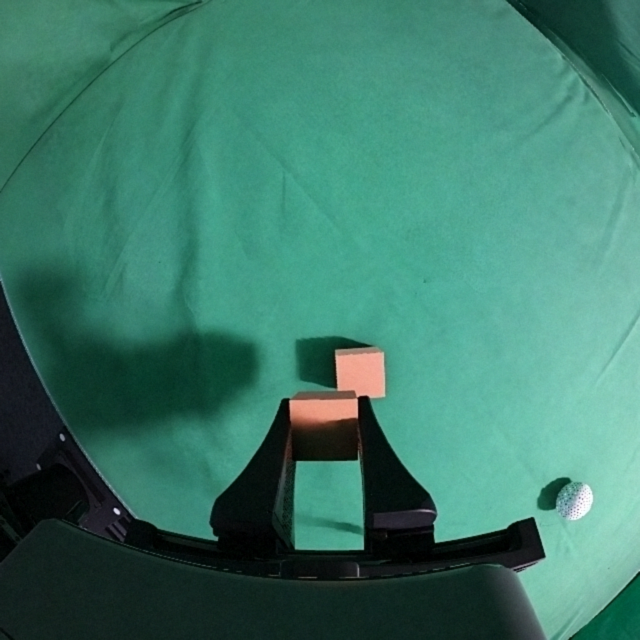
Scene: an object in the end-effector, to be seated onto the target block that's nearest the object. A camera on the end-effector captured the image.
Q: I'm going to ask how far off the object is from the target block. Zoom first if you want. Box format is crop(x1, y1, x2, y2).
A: crop(250, 320, 420, 490)
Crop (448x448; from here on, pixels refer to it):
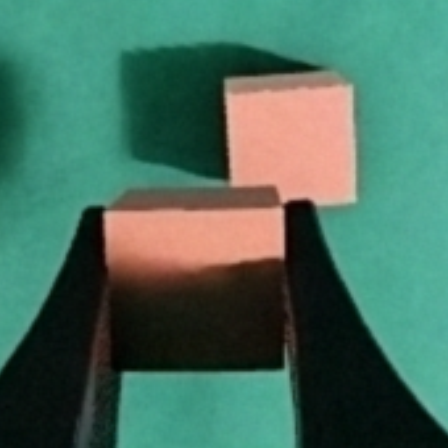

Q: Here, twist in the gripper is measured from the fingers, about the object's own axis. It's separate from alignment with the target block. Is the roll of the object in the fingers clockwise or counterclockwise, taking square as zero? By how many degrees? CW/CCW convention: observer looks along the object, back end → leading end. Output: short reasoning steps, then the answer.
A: Across its leading end, its midline runs from (129, 257) to (278, 255)
Square in the fingers, that would run from (129, 259) to (278, 253)
So it's rolled about 1° clockwise
=> clockwise, 1 deg

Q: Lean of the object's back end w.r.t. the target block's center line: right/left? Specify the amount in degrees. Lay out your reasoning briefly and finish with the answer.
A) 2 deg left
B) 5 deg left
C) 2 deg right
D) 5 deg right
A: Leading end at (203, 257)
20 mm back along its center line: (198, 280)
If it were straight, that would be at (201, 293)
The difference has a component of 3.6 px left
At about 5.49 px/mm, that's 3.6 / 5.49 = 0.7 mm
Its back end leans asin(0.7 / 20) = 2° that way, so its leading end points right
=> A

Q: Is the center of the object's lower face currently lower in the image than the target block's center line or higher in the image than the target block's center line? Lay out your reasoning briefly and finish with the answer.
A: Leading end at (203, 257), target block at (292, 149)
Gap along the axis ≈ 33.1 mm
Pushed straight on, it lands at (205, 211)
Its miss has a component of 62.0 px down in the image
Scale that way ≈ 3.96 px/mm
Offset = 62.0 / 3.96 = 15.7 mm
=> lower

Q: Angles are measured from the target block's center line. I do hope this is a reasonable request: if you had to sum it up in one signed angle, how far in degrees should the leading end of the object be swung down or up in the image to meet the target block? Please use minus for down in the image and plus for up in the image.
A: +7°

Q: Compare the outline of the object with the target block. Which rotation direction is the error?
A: Clockwise
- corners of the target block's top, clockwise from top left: (224, 93), (352, 84), (357, 203), (231, 213)
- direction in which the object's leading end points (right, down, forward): [0.07, 0.09, 0.99]
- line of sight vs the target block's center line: 13 deg
